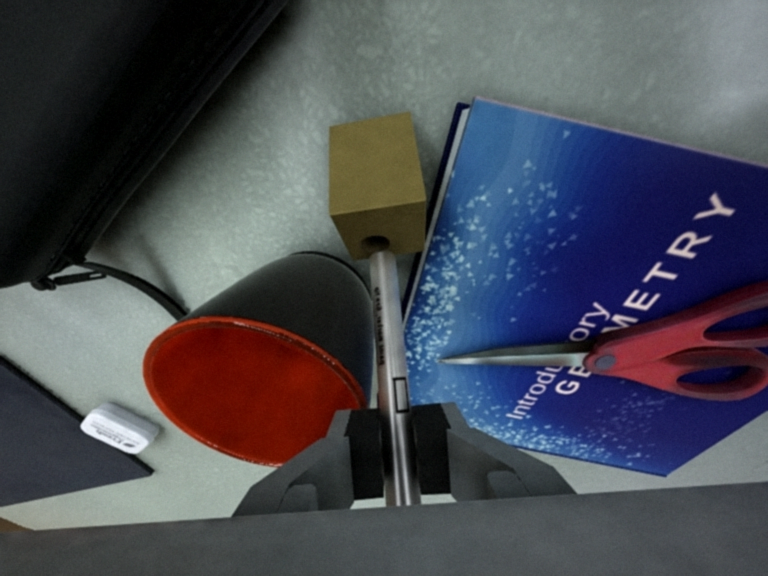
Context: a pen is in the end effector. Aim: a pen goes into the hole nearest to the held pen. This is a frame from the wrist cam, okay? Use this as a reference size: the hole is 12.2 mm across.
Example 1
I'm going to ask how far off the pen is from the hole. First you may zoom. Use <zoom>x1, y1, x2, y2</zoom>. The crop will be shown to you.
<zoom>330, 200, 460, 330</zoom>
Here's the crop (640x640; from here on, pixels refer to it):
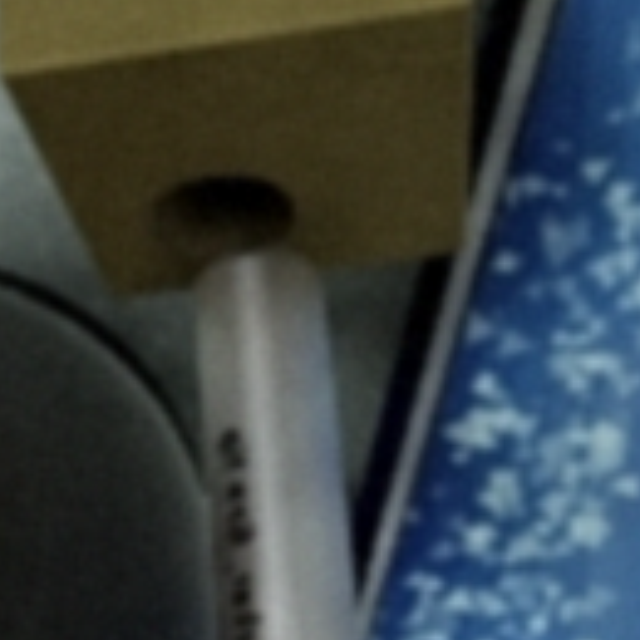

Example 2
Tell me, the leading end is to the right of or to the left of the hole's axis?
Right

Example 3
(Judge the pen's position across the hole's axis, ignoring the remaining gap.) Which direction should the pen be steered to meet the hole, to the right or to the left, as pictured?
It should be steered to the left.

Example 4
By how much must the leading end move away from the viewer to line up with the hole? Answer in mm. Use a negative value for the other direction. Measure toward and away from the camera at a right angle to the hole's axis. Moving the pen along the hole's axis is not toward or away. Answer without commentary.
-5.4

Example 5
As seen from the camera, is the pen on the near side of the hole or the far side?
far

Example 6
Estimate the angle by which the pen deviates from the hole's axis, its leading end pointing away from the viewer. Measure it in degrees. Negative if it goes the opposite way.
-0.1

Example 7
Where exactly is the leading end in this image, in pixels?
(257,276)

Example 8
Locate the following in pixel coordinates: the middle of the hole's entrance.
(222,218)

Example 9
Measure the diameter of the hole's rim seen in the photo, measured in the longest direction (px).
149 px

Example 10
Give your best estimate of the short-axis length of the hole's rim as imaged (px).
81 px

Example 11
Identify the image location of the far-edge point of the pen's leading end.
(259,306)

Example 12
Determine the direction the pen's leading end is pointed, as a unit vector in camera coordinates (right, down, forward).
[-0.08, -0.92, 0.39]

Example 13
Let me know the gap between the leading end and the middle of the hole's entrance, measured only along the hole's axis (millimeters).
2.5 mm

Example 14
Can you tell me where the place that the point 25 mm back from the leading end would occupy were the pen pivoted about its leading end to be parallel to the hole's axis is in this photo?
(282,556)

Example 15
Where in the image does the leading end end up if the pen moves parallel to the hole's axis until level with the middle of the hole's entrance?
(255,250)

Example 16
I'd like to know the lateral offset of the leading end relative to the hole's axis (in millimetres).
6.0 mm
